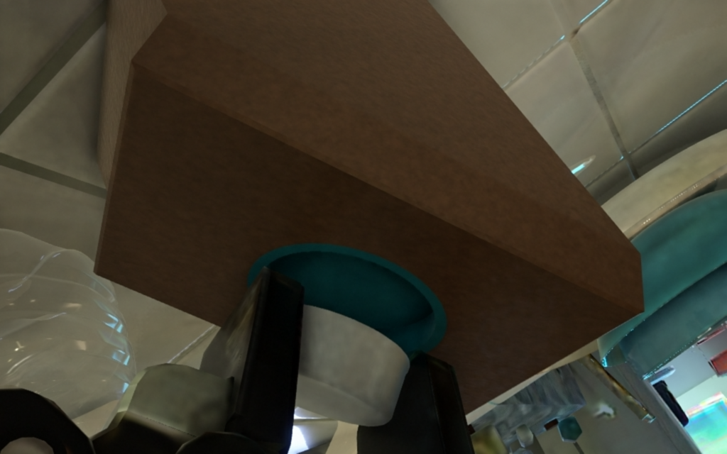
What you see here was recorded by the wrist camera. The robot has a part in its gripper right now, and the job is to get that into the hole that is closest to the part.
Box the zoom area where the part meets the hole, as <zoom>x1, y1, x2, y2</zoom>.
<zoom>240, 94, 600, 454</zoom>
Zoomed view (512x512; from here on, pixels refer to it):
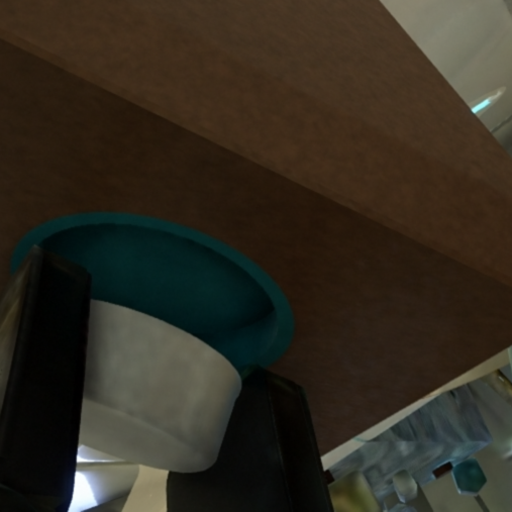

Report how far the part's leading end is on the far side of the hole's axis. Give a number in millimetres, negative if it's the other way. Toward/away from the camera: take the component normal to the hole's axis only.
3.0

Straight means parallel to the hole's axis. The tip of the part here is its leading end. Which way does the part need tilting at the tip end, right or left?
Left

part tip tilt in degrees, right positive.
4.1

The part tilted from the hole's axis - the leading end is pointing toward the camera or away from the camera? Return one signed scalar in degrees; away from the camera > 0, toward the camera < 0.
-11.3

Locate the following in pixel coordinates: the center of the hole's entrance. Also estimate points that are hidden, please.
(149, 305)

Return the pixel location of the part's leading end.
(135, 349)

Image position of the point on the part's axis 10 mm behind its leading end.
(106, 425)

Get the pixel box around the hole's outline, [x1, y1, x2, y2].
[26, 223, 277, 373]

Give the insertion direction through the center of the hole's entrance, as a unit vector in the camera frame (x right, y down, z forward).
[0.22, -0.74, 0.63]

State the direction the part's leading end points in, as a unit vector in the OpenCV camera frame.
[0.32, -0.82, 0.47]

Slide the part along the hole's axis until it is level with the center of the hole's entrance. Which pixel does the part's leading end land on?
(144, 316)
